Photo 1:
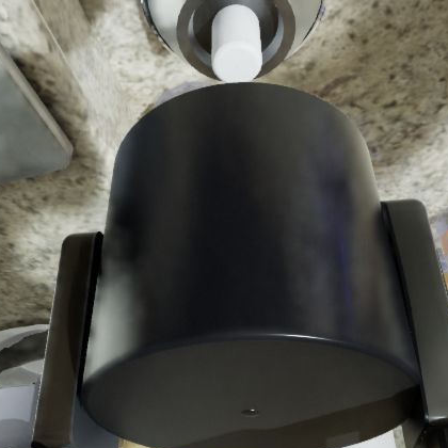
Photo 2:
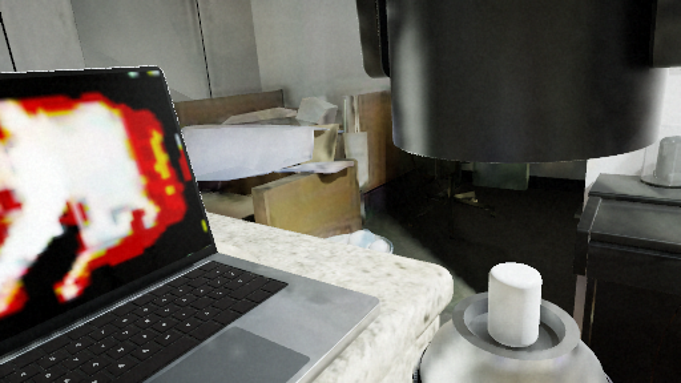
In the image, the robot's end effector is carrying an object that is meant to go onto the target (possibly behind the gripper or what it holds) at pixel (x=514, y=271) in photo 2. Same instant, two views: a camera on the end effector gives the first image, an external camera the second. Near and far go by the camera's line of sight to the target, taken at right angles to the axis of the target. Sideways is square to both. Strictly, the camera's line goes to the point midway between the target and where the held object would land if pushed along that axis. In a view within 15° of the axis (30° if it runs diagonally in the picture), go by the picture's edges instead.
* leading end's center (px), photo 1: (240, 184)
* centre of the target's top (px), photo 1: (236, 66)
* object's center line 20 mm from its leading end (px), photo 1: (243, 266)
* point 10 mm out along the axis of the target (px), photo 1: (237, 93)
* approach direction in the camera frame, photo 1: [0.01, -0.78, 0.62]
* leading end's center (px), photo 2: (512, 134)
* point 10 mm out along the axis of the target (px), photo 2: (516, 233)
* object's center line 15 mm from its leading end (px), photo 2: (514, 62)
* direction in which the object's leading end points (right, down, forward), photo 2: [0.09, 0.95, 0.30]
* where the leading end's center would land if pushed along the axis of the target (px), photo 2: (506, 277)
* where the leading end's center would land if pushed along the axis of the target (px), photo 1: (237, 79)

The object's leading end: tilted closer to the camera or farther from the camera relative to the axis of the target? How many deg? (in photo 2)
1° farther

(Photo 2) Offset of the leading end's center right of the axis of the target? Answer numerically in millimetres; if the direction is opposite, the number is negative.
-1.7

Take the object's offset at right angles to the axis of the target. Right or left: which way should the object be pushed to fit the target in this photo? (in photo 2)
It should be pushed to the right.

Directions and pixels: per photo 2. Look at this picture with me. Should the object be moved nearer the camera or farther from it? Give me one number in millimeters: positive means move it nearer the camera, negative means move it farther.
-3.4 mm

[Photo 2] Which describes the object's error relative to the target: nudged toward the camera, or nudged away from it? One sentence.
It's nudged toward the camera.

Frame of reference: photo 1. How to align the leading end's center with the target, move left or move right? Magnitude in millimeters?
0.1 mm left

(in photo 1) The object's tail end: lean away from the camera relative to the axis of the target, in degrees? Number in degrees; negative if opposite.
1

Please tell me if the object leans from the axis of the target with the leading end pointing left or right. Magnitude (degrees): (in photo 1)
0°
